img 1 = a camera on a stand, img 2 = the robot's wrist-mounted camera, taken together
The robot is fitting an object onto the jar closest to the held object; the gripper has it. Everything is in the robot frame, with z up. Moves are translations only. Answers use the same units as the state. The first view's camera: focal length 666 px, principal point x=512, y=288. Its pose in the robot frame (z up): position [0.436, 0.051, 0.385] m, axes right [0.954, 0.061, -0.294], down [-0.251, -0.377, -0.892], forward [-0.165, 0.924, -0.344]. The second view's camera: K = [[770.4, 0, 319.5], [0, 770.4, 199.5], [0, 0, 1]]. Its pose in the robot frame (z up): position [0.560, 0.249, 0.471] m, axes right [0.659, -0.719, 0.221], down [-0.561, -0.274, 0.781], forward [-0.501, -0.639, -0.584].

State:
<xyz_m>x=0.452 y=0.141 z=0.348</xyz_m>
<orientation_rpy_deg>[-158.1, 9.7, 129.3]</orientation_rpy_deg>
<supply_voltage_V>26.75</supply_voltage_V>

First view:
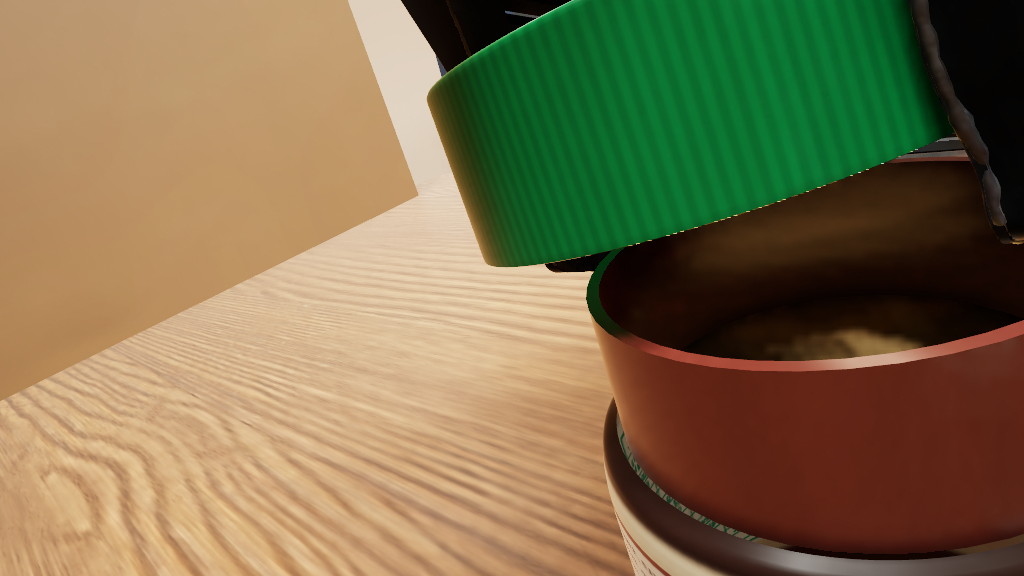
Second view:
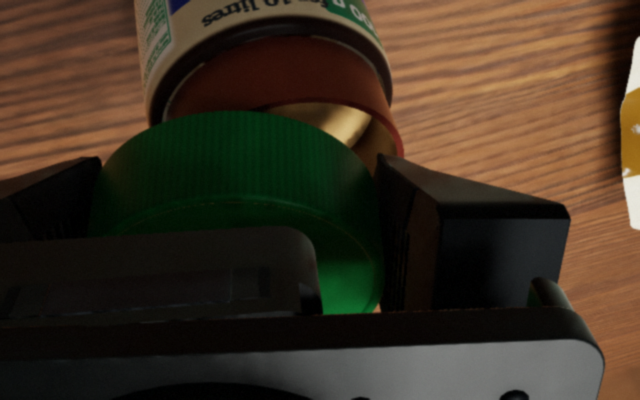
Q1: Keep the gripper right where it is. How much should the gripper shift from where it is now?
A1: x=0.000 y=0.000 z=0.000
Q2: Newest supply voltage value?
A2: 26.75 V
